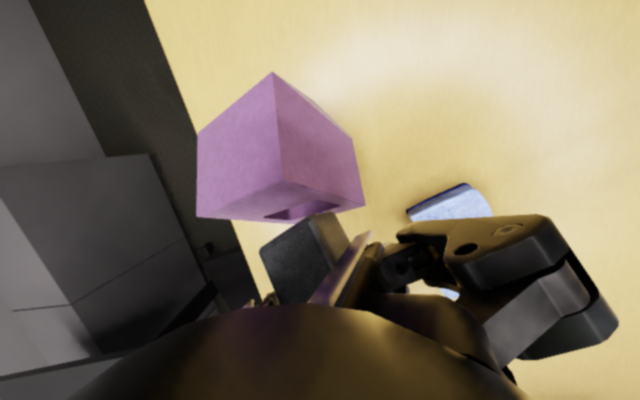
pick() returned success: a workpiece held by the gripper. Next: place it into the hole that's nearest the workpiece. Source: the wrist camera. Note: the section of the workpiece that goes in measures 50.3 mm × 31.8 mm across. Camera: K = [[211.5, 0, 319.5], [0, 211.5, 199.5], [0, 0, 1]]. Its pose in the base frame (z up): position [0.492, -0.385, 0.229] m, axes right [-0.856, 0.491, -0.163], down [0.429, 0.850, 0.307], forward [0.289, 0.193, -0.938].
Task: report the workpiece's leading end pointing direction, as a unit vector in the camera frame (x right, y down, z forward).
[-0.46, -0.86, 0.21]

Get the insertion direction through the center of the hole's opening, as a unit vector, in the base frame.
[-0.21, -0.83, -0.52]

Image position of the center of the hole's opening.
(301, 211)

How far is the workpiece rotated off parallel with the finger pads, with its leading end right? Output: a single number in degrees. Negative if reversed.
3

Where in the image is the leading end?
(295, 228)

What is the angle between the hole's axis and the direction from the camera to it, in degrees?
77

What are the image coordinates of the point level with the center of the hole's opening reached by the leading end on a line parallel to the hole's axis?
(292, 208)

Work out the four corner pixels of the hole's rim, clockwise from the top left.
(260, 217), (317, 199), (342, 205), (290, 220)

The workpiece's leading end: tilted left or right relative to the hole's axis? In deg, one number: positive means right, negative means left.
-19

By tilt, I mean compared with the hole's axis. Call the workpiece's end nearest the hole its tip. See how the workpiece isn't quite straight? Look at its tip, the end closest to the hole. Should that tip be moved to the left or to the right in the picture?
Right

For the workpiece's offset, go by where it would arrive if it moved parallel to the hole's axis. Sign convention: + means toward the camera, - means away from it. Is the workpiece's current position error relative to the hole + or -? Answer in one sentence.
The error is +.

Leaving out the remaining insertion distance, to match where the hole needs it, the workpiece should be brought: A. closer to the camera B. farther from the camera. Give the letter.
B

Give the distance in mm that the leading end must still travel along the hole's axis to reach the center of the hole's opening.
13.8 mm

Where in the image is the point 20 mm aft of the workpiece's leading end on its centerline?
(308, 256)

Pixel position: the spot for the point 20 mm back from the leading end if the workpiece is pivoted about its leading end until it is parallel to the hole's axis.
(298, 259)
